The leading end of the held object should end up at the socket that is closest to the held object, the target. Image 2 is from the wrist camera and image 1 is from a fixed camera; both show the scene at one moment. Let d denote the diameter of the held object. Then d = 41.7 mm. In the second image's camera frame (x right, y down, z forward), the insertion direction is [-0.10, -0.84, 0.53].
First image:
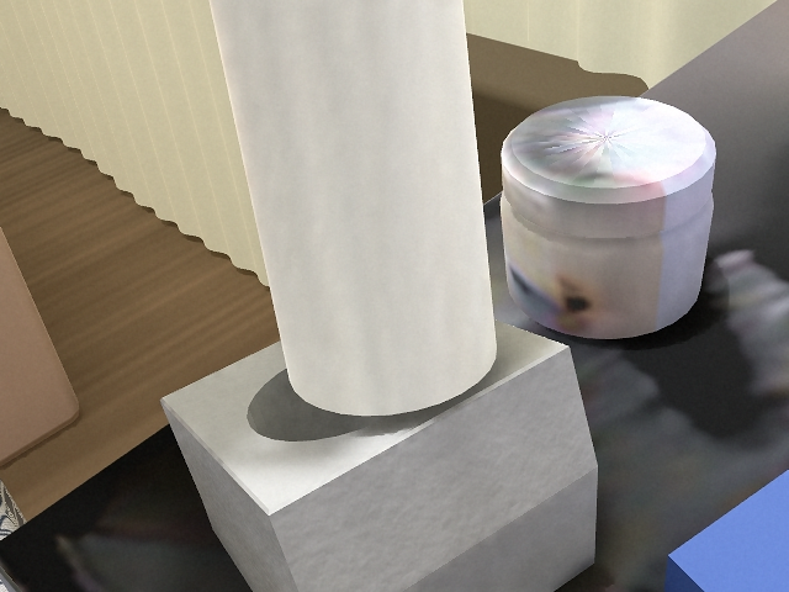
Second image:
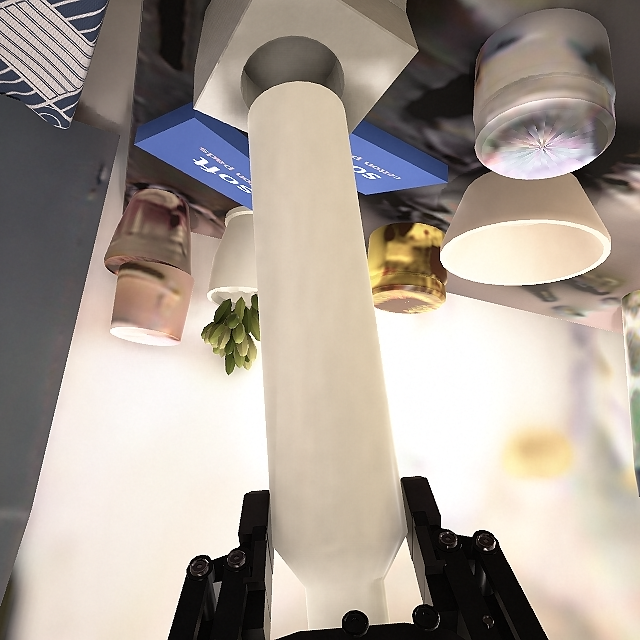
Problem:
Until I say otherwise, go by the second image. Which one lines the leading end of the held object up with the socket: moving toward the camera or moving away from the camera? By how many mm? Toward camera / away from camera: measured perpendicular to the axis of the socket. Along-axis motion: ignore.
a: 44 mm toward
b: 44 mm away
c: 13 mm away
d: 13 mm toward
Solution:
d
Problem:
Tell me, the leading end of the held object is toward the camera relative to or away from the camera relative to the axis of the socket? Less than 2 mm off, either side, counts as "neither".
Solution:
Away
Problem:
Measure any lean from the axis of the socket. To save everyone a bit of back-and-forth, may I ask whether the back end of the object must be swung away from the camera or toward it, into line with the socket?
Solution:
Toward
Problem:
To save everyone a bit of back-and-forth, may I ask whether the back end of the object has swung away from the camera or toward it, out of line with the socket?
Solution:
Away
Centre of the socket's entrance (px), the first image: (345, 383)
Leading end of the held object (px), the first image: (392, 357)
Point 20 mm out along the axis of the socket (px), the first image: (316, 297)
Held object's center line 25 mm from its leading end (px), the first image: (374, 243)
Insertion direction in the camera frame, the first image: [0.27, 0.89, 0.35]
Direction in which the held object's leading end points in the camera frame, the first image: [0.13, 0.89, 0.43]
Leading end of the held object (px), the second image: (296, 120)
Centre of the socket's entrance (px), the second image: (292, 86)
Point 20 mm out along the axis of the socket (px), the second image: (296, 117)
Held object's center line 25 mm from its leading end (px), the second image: (301, 167)
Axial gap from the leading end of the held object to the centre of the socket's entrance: 5 mm
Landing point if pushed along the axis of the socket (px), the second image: (295, 112)
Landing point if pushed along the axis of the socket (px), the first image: (399, 379)
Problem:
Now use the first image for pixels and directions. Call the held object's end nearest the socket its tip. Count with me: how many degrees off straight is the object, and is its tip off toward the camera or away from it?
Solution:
5 degrees, away from the camera.
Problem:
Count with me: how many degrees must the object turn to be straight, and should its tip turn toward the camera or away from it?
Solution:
5 degrees, toward the camera.
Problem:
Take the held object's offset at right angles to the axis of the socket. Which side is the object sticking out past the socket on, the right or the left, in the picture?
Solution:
right
